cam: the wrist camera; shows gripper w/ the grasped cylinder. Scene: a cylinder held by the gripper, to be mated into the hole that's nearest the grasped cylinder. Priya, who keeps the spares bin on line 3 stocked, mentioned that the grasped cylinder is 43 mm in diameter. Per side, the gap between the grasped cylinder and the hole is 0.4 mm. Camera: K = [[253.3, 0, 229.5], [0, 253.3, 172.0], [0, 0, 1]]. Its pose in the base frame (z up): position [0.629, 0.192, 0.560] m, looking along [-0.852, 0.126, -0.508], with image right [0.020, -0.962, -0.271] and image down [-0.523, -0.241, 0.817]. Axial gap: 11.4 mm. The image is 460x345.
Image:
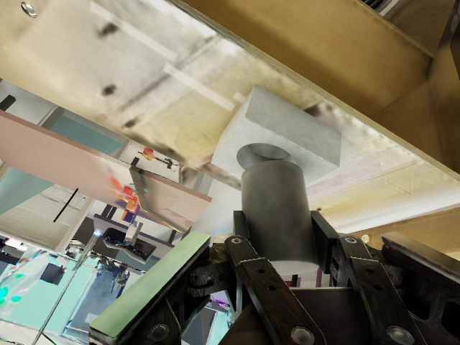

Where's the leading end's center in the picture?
(271, 176)

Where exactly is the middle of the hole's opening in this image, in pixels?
(265, 162)

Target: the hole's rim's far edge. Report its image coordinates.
(262, 177)

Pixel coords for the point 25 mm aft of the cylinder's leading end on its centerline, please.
(274, 210)

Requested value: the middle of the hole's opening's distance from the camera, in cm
18.7 cm

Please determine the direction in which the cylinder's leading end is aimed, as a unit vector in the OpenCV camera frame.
[0.01, -0.85, 0.52]

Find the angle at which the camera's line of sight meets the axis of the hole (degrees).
55

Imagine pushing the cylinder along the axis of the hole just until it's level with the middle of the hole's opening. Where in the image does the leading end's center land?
(274, 163)

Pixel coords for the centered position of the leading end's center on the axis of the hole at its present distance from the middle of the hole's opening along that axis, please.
(262, 175)

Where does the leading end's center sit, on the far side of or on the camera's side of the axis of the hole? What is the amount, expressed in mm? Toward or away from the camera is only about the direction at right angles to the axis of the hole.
1.1 mm to the camera's side

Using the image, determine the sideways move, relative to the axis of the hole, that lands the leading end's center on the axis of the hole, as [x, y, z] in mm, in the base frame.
[-1.2, 6.7, 0.0]

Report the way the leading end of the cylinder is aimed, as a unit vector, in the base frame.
[0.01, 0.27, -0.96]

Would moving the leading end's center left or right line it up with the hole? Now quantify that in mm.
6.7 mm left

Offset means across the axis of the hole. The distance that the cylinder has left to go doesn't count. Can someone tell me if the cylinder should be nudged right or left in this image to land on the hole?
It should be nudged left.

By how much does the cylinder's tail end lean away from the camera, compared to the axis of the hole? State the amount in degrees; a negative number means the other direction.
+1

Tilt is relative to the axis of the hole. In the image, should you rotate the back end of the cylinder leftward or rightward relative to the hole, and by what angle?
Leftward, 15°

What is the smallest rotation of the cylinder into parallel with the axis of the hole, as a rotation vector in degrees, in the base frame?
[-15, 0, 0]
